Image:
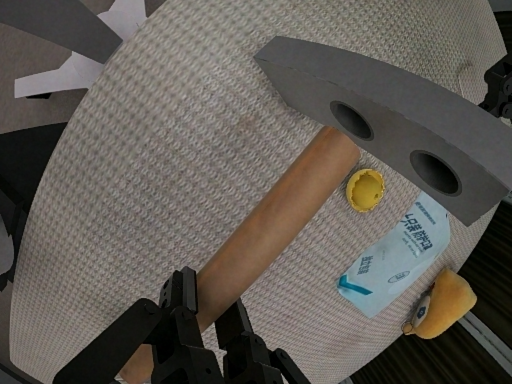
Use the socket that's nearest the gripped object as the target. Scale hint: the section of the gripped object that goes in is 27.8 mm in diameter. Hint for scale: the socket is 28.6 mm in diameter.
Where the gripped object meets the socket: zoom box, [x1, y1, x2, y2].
[170, 70, 380, 280]
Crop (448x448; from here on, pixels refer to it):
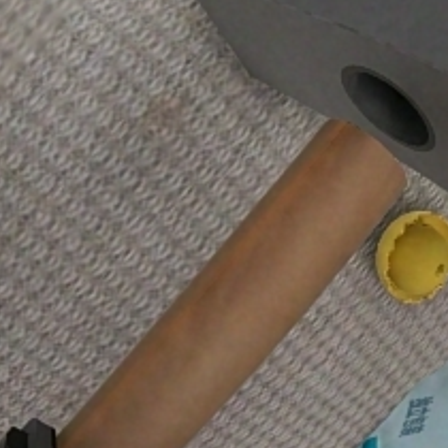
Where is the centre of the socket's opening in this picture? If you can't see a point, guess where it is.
(387,109)
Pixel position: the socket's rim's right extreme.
(425,144)
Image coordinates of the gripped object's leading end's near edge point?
(378,140)
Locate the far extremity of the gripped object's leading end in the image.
(355,165)
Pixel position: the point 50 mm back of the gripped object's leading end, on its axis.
(246,298)
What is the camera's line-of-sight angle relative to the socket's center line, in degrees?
67.1 degrees
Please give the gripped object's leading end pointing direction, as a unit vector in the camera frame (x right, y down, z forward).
[0.64, -0.76, -0.06]
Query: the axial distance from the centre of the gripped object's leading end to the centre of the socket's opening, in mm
14.9 mm
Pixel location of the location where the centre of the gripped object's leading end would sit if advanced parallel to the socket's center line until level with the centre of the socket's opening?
(398,116)
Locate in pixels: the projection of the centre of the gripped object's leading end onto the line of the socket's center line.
(354,147)
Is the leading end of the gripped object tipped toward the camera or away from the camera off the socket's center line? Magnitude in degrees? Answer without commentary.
away, 2.0 degrees
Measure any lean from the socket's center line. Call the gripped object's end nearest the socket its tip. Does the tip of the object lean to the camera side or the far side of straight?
It leans to the far side, by 2.0°.
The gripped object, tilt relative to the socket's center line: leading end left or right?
left
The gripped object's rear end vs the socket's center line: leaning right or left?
right
